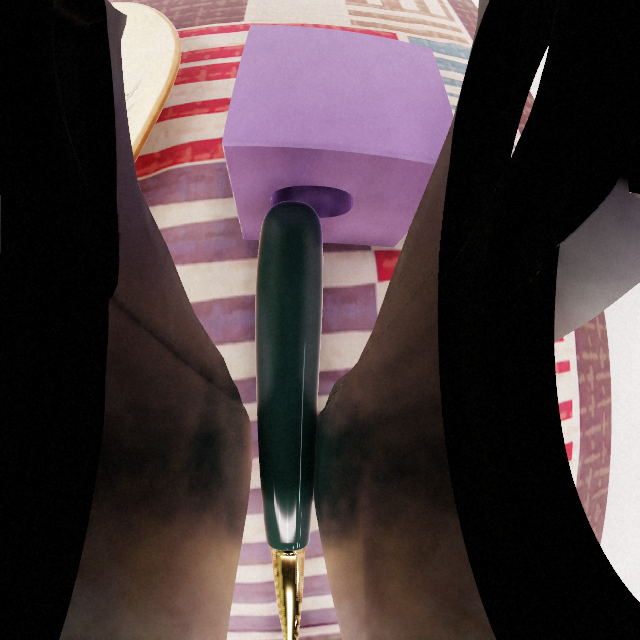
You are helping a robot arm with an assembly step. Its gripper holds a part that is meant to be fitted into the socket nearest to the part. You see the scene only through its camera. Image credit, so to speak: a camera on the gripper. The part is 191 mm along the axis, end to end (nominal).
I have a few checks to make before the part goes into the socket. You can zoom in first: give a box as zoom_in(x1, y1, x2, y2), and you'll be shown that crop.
zoom_in(120, 100, 380, 360)
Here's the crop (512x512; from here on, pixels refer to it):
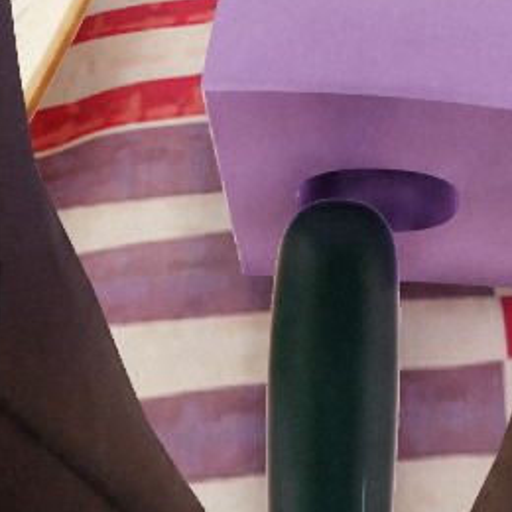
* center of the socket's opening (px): (378, 202)
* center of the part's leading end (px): (340, 205)
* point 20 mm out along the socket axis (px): (376, 350)
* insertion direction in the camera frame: [0.00, -0.99, 0.16]
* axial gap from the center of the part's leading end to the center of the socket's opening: 0.3 mm
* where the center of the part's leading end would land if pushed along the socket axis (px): (340, 203)
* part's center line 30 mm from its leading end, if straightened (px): (333, 435)
